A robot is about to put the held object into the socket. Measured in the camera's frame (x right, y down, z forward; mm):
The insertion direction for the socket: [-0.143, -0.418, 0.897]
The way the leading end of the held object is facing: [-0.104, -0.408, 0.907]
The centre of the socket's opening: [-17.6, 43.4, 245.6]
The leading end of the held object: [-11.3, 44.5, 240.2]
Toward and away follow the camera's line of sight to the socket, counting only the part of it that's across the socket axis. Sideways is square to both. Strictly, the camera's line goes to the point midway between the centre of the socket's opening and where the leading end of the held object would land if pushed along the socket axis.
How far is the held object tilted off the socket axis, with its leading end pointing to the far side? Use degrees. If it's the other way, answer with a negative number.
+1
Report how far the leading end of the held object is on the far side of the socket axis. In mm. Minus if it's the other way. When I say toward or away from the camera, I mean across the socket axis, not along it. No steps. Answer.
-0.6
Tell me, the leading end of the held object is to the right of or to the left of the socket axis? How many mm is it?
5.6 mm right
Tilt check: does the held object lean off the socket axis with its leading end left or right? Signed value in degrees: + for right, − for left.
+2
